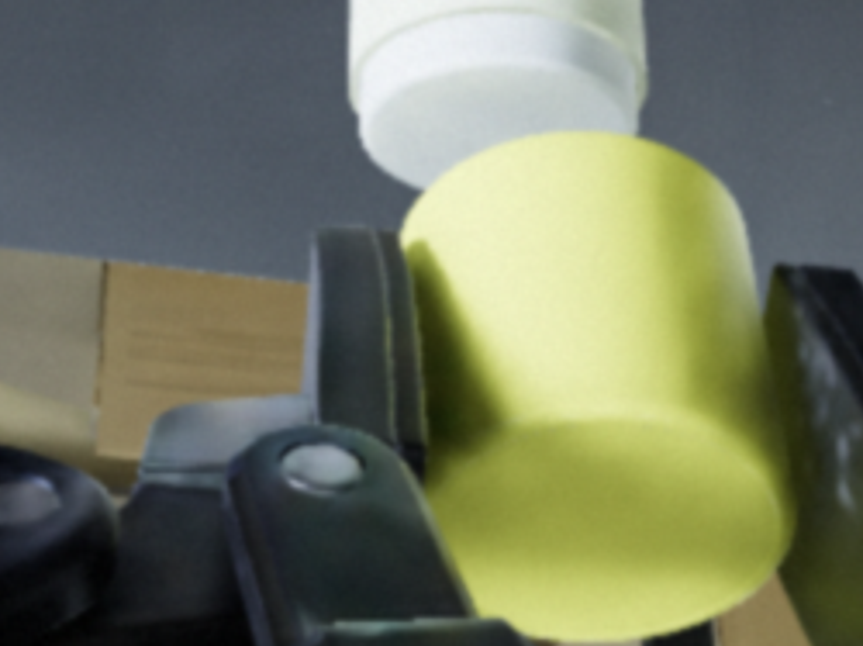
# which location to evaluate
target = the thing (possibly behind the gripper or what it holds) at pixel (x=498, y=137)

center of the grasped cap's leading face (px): x=570, y=255
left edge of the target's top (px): x=358, y=140
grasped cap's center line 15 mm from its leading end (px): x=584, y=391
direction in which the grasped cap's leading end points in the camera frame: [0.03, -0.62, 0.78]
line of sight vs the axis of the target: 59.3°
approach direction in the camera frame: [0.04, -0.81, 0.58]
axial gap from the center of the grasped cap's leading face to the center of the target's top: 10.1 mm
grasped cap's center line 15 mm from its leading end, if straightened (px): x=577, y=417
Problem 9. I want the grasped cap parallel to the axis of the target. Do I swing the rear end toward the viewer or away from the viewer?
away
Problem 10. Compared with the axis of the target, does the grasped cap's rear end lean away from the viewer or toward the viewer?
toward
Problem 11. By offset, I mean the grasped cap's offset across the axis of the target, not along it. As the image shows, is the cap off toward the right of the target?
Yes
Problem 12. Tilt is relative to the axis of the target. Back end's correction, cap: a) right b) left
b
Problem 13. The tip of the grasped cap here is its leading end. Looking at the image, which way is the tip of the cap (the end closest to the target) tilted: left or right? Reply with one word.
left
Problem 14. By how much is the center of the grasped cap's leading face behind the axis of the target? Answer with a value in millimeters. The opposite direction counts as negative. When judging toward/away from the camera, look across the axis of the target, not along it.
3.5
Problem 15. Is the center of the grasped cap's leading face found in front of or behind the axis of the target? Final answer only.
behind
